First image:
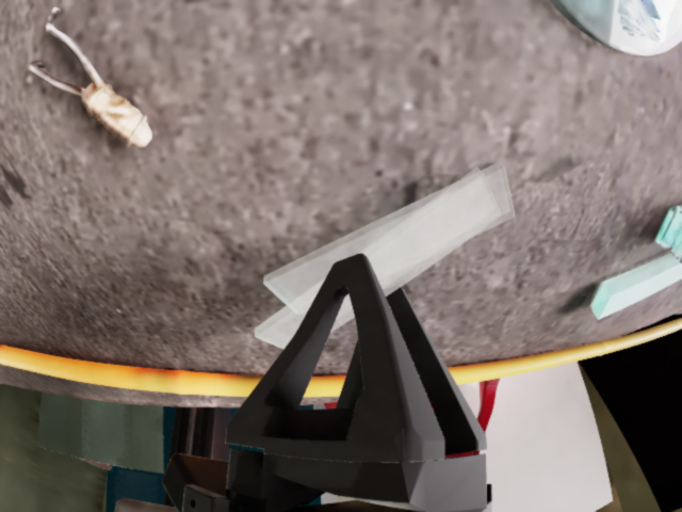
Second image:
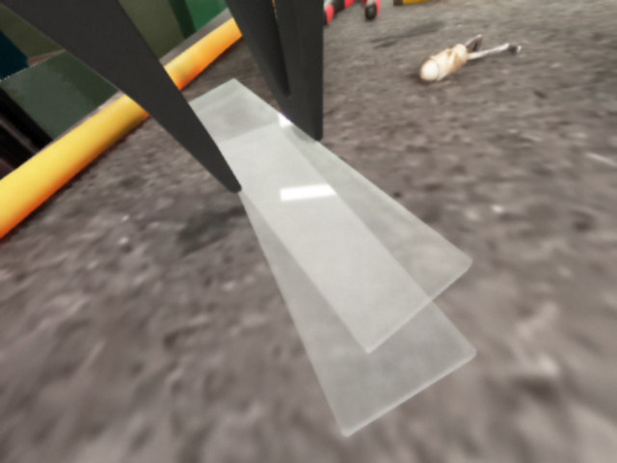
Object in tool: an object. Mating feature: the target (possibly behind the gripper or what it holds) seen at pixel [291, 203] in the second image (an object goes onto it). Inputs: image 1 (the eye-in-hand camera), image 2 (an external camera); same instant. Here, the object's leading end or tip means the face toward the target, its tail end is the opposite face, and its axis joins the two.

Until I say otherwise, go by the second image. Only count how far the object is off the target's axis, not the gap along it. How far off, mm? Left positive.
1.5 mm
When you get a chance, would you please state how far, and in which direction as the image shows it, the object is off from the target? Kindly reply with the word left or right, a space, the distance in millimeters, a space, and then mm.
left 1.5 mm
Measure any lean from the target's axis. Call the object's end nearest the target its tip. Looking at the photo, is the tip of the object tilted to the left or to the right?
To the right.
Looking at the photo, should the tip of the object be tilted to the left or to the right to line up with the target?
To the left.
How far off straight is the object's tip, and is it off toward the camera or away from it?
7°, away from the camera
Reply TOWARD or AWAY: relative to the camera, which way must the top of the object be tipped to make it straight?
AWAY
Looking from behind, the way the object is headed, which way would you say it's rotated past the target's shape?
Counterclockwise.
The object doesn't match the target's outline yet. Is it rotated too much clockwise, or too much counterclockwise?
It's rotated too much counterclockwise.
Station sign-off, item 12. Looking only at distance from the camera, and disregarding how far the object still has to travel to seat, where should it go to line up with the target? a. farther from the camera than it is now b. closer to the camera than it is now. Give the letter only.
b
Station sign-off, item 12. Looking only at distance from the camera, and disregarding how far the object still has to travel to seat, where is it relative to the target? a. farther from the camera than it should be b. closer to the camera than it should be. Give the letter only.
a
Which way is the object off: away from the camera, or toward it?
away
